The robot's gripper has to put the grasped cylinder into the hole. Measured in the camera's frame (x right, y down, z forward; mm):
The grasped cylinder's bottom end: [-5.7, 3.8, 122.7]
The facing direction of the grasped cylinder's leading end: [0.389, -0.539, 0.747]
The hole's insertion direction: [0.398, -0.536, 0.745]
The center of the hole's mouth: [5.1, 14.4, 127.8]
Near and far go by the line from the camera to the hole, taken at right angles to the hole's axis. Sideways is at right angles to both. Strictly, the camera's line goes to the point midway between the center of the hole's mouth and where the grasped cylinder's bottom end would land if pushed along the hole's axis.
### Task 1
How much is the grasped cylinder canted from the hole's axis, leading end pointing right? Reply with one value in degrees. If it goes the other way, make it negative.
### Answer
-0.5
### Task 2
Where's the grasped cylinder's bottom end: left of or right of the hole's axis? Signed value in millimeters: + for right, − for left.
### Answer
-14.7
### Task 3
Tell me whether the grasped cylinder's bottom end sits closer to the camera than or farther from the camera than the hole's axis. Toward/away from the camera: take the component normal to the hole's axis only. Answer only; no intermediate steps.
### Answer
Closer
